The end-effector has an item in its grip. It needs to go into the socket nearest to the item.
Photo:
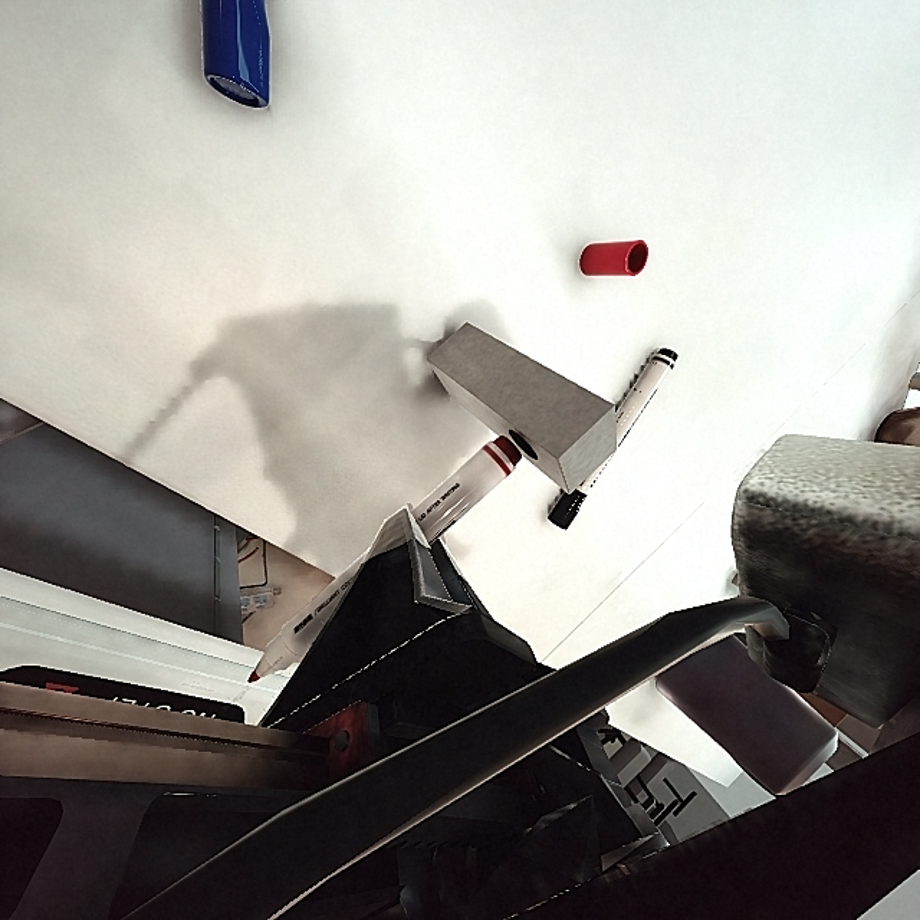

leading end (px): [512, 446]
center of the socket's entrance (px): [522, 444]
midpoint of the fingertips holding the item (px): [404, 528]
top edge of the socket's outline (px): [508, 429]
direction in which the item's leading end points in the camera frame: [0.75, -0.66, 0.04]
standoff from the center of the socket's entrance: 2.8 mm
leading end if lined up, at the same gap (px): [517, 449]
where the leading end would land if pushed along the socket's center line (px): [517, 441]
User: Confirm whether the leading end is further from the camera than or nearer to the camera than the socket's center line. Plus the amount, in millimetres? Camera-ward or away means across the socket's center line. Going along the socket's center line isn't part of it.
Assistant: Unclear from this view: somewhere between 6.0 mm nearer and 6.0 mm further. I'd look again from closer, or from another side.
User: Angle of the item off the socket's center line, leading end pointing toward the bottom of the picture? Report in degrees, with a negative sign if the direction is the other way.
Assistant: 1.2
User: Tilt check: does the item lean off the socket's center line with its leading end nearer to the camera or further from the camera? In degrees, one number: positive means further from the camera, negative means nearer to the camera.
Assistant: -0.6
